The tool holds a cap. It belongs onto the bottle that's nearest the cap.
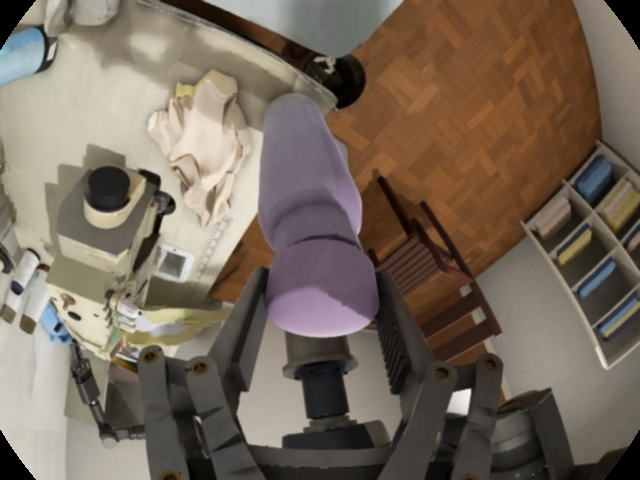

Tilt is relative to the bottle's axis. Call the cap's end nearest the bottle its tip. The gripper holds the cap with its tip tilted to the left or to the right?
The tip is tilted to the right.
